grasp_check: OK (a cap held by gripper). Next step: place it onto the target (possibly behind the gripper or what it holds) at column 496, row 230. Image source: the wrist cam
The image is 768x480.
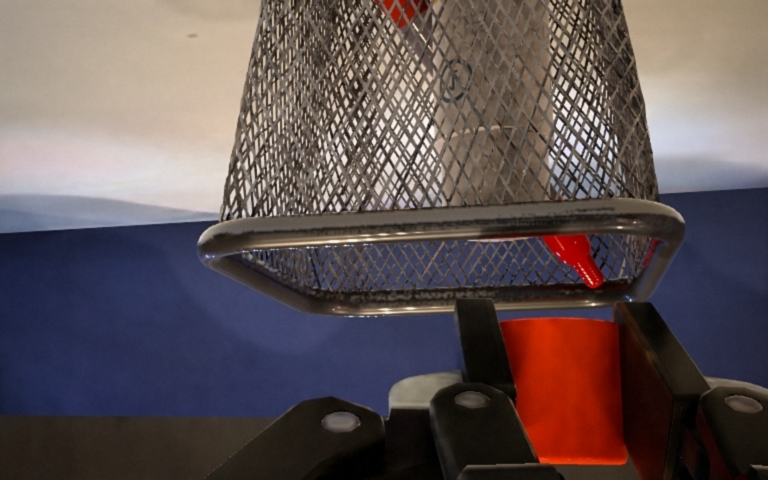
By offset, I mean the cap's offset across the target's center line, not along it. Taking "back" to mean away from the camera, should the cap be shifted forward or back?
back
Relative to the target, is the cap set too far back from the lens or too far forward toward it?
Too far forward toward the lens, 17.1 mm.
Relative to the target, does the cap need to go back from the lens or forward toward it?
Back from the lens, 17.1 mm.
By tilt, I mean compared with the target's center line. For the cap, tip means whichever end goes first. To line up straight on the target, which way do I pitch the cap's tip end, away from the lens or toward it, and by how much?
Toward the lens, 2°
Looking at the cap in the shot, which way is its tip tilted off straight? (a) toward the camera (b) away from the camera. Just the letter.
b
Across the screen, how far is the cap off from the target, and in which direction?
9.7 mm to the right
